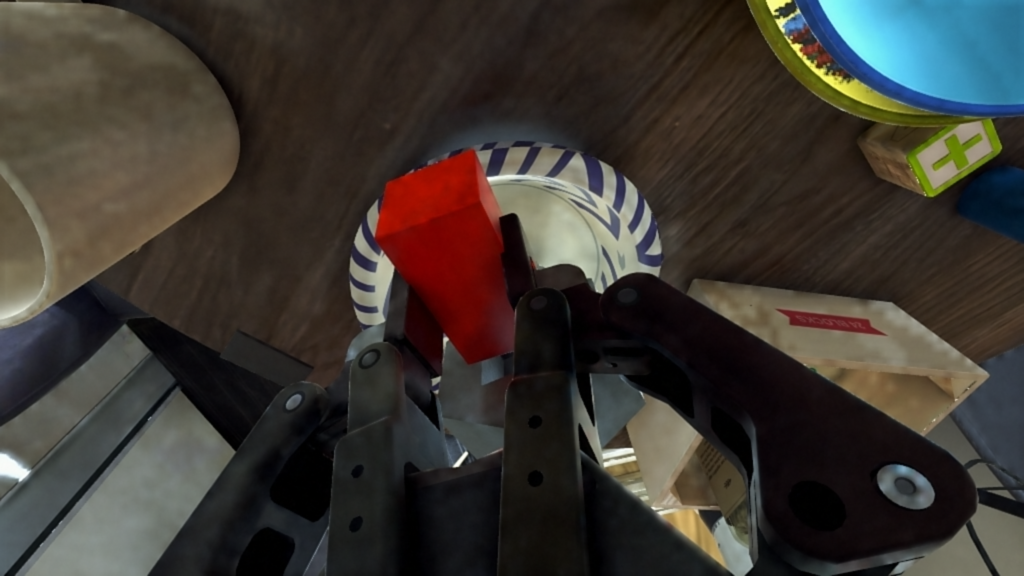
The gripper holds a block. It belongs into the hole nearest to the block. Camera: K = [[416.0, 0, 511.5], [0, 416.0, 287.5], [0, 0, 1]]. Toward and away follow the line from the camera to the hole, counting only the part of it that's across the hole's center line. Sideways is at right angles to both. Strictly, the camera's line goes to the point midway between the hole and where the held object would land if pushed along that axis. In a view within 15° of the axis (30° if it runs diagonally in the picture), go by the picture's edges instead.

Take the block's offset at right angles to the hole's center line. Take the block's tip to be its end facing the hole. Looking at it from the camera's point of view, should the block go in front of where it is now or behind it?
front
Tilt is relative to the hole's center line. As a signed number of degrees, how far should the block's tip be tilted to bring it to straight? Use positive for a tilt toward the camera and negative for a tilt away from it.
+13°
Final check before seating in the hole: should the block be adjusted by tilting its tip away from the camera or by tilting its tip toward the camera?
It should be adjusted by tilting its tip 13° toward the camera.
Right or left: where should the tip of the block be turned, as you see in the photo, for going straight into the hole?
right
